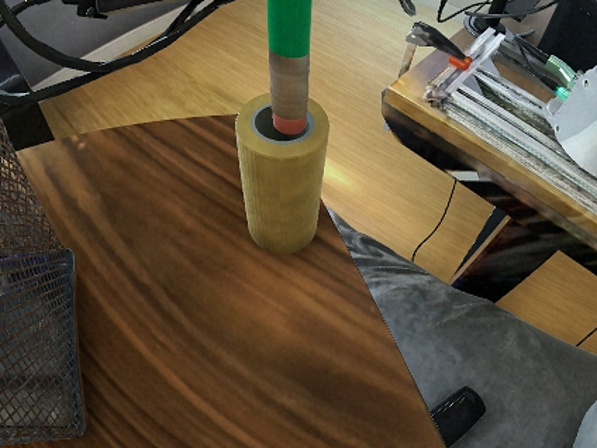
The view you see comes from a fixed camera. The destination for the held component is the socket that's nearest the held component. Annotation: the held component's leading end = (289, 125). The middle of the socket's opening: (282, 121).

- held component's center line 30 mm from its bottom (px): (290, 29)
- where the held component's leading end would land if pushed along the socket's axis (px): (289, 128)
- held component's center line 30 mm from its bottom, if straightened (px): (294, 30)
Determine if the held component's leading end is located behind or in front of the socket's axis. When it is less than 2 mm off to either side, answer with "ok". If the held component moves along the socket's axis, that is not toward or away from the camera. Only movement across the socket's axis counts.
in front
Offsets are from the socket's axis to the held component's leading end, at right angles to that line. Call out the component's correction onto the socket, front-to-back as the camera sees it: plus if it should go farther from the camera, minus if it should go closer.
+3 mm
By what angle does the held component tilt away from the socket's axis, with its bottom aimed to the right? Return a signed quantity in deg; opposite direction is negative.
1
